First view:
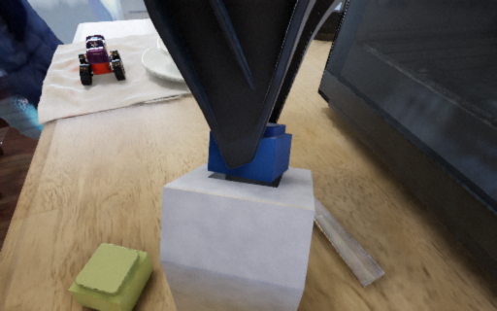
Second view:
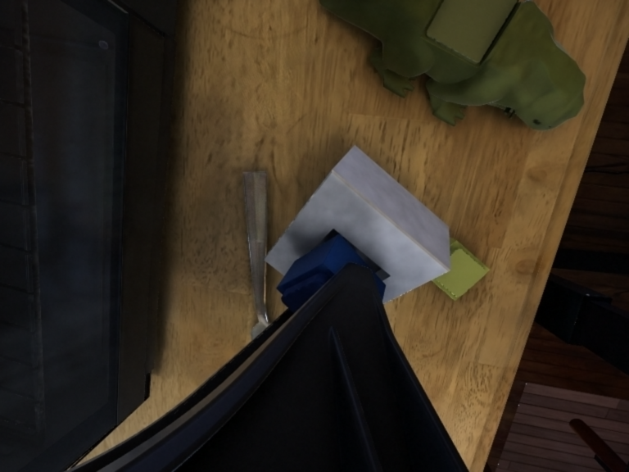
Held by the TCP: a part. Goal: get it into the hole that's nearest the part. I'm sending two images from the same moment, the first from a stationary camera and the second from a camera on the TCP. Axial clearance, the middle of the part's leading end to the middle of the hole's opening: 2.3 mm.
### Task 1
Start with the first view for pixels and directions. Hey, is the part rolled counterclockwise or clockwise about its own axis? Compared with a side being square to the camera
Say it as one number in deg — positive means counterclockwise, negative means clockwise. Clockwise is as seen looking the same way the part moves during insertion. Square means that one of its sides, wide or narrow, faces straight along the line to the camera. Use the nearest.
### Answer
-20.3
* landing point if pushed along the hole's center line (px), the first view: [249, 174]
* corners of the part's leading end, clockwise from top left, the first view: [206, 170], [234, 160], [288, 169], [270, 182]
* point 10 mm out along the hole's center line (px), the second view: [333, 284]
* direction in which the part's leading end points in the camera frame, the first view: [-0.08, 0.98, 0.18]
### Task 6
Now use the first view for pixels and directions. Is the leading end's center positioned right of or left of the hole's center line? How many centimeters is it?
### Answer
right, 0.06 cm
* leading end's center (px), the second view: [337, 272]
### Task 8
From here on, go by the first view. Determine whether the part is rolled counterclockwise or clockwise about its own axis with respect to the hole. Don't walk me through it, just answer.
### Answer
clockwise
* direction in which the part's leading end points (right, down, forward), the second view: [0.37, -0.56, 0.74]
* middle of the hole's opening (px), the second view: [340, 269]
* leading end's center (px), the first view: [250, 170]
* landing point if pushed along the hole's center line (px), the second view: [339, 269]
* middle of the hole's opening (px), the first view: [248, 174]
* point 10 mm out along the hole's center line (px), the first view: [250, 155]
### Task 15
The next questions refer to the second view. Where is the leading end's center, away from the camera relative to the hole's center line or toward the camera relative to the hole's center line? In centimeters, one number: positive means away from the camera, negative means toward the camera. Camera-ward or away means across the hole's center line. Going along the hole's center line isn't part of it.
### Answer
0.02
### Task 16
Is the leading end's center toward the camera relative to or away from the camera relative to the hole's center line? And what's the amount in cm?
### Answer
away, 0.02 cm
